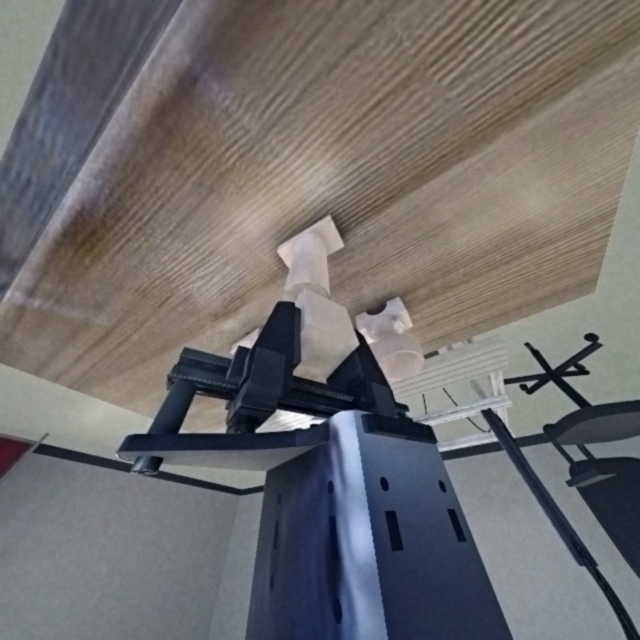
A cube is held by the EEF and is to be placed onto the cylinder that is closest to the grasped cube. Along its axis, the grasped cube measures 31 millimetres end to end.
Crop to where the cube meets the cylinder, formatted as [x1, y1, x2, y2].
[260, 250, 390, 380]
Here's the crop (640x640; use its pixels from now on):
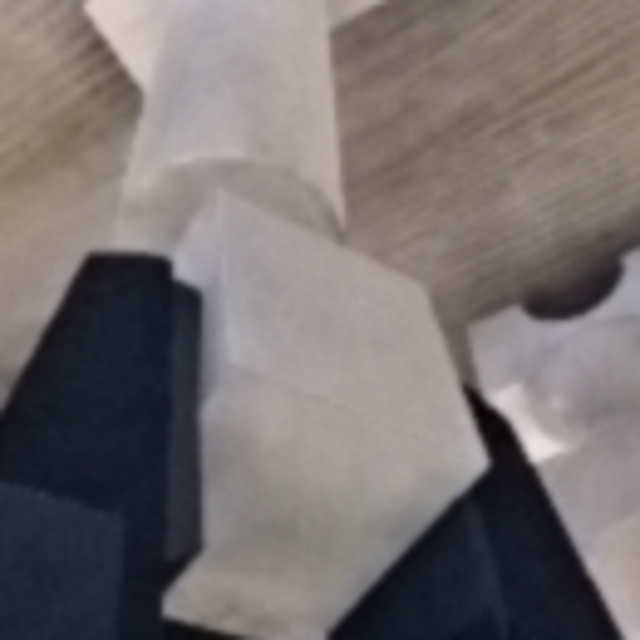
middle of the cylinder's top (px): [229, 257]
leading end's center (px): [261, 326]
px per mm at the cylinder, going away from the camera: 6.5
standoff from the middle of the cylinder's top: 8.5 mm
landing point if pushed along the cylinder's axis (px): [262, 285]
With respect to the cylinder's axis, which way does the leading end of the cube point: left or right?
left
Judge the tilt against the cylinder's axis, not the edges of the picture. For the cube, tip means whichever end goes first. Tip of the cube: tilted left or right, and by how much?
Left by 5.5°
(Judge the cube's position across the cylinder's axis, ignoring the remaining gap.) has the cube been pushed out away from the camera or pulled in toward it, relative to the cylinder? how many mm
pushed out away from the camera, 4.2 mm
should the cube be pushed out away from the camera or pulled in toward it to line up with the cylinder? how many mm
pulled in toward the camera, 4.2 mm
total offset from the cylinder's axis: 6.1 mm
